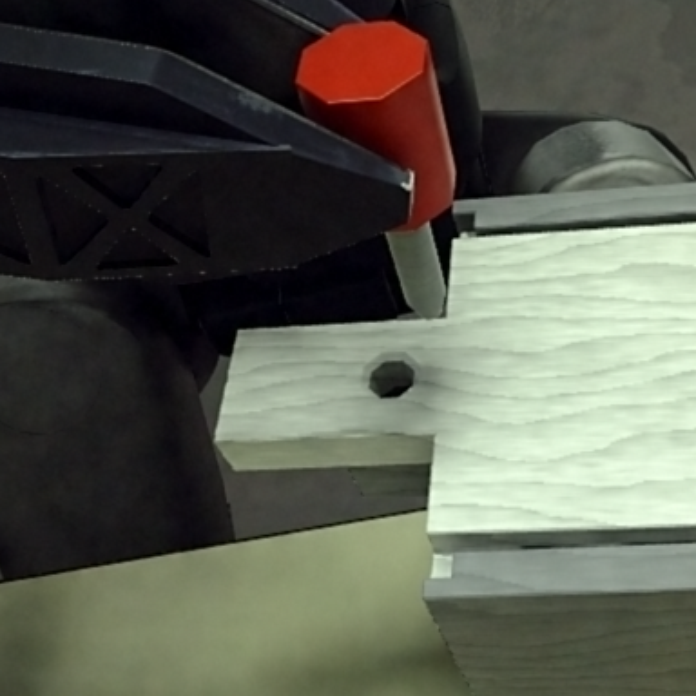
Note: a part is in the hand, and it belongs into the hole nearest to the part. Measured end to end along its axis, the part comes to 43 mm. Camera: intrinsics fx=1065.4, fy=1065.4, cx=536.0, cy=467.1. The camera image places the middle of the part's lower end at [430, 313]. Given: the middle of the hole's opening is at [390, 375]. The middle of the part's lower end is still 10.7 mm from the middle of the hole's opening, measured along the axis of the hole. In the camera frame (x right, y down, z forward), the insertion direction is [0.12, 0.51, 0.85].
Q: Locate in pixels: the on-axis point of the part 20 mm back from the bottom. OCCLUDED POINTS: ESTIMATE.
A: [402, 211]

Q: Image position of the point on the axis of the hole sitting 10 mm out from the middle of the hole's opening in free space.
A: [374, 336]

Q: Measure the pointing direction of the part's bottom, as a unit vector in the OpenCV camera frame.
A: [0.11, 0.56, 0.82]

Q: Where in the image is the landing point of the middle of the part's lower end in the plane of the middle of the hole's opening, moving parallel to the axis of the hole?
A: [445, 356]

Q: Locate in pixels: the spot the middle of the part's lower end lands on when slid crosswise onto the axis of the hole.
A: [372, 333]

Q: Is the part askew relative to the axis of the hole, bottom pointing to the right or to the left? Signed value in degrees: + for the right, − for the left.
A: -2.2

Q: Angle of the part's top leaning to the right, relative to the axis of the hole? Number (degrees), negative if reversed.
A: 2.2

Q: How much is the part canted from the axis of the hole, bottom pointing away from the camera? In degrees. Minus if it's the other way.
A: -3.2
